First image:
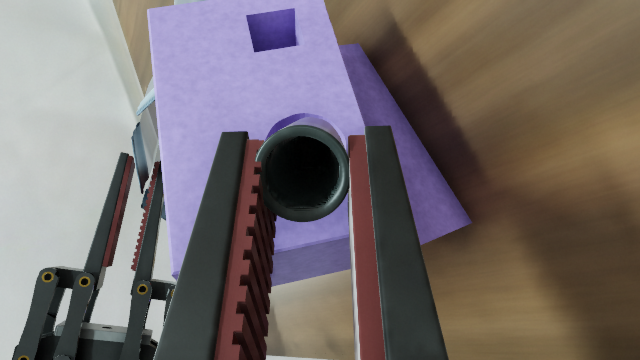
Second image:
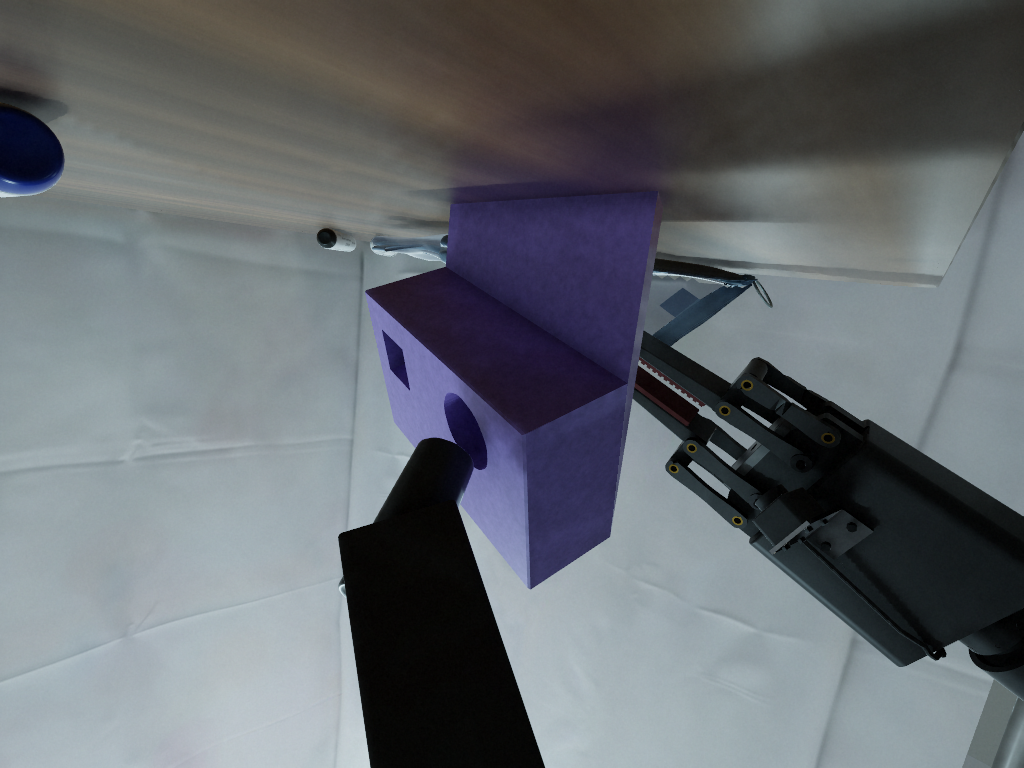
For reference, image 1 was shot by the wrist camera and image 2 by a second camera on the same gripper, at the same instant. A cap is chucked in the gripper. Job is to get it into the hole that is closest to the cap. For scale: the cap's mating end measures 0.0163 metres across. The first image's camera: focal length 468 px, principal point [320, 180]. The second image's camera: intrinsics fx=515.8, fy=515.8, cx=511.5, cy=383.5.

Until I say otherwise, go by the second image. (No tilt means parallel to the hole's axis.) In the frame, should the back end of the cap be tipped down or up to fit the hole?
up
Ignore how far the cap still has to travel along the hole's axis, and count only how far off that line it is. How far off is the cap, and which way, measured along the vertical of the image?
4 mm toward the bottom
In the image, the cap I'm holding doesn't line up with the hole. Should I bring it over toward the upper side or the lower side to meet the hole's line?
upper
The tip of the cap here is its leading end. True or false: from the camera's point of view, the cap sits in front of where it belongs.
True
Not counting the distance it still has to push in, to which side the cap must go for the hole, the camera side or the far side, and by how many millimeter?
To the far side, 4 mm.
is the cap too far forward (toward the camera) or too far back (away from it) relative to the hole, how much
too far forward, 4 mm
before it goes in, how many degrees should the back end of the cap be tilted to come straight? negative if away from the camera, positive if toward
-20.7°
